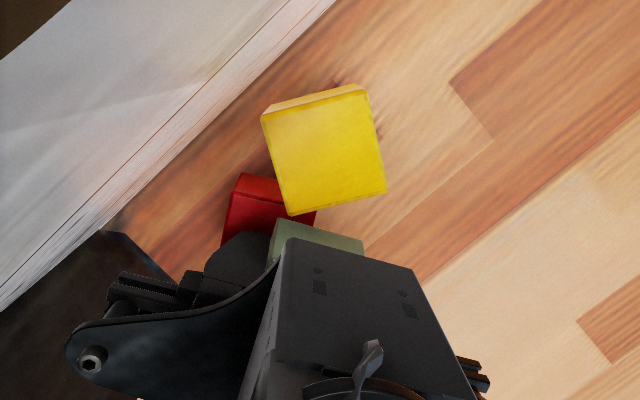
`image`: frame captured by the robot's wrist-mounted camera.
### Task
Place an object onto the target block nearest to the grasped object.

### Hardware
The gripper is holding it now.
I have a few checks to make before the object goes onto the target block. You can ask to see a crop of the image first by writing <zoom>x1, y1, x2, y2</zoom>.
<zoom>140, 60, 480, 400</zoom>
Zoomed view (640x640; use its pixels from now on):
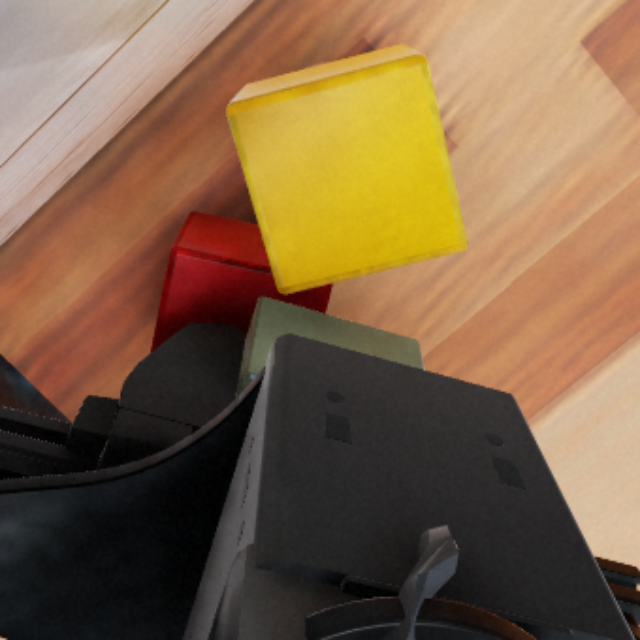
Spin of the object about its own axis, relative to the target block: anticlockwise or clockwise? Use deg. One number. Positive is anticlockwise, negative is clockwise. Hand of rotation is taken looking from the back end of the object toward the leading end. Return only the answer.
-4
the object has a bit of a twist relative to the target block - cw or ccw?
cw
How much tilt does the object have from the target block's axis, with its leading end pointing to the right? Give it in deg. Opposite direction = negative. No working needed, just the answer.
1
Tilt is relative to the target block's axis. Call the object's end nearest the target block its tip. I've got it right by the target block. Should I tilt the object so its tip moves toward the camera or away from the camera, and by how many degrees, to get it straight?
Tip away from the camera, 5°
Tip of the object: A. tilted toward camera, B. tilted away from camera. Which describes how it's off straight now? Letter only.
A
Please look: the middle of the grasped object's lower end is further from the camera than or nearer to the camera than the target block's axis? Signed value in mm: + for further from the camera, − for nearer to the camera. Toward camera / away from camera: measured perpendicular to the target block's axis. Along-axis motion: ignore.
5
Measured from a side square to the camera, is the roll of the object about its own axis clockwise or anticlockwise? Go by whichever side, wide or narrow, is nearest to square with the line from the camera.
clockwise
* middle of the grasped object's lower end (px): (316,388)
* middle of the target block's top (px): (236,339)
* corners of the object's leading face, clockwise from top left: (258,293), (420,339), (369,475), (215,435)
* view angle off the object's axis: 29 degrees
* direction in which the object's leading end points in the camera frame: [-0.01, -0.36, 0.93]
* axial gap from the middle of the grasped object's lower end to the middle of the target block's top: 8 mm
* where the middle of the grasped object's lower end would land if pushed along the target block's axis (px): (315,369)
